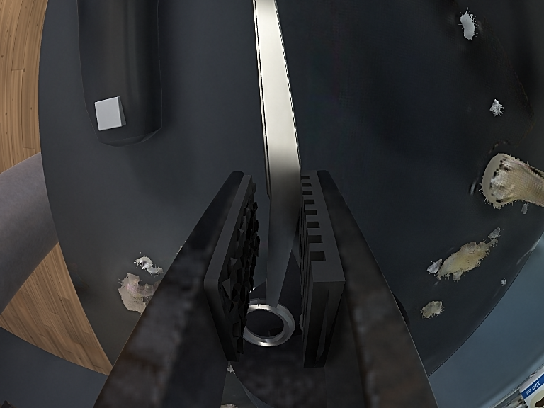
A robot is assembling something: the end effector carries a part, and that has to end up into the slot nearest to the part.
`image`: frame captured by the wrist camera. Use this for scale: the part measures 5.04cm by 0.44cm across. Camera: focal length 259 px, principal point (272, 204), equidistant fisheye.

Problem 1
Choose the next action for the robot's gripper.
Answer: Roll the part 6° counterclockwise, as seen from its rear end. Move the part 9.7 mm right and 17.0 mm away from the camera. Then push it straight in.
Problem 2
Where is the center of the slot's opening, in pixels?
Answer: (319, 326)
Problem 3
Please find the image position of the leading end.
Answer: (299, 343)
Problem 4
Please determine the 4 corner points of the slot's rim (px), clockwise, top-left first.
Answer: (267, 329), (366, 312), (370, 321), (268, 339)
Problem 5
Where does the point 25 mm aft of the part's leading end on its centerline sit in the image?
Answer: (295, 308)
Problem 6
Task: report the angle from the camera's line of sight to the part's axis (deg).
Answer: 32°
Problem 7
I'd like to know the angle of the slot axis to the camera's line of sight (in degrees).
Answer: 35°
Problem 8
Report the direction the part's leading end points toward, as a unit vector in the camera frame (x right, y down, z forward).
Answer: [0.12, 0.89, 0.45]
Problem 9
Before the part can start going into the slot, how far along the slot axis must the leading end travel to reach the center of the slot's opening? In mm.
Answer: 11.7 mm
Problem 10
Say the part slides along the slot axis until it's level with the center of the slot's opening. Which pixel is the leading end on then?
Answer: (300, 355)
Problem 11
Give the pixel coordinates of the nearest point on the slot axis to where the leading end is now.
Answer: (319, 312)
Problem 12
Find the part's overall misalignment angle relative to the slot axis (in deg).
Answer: 1°
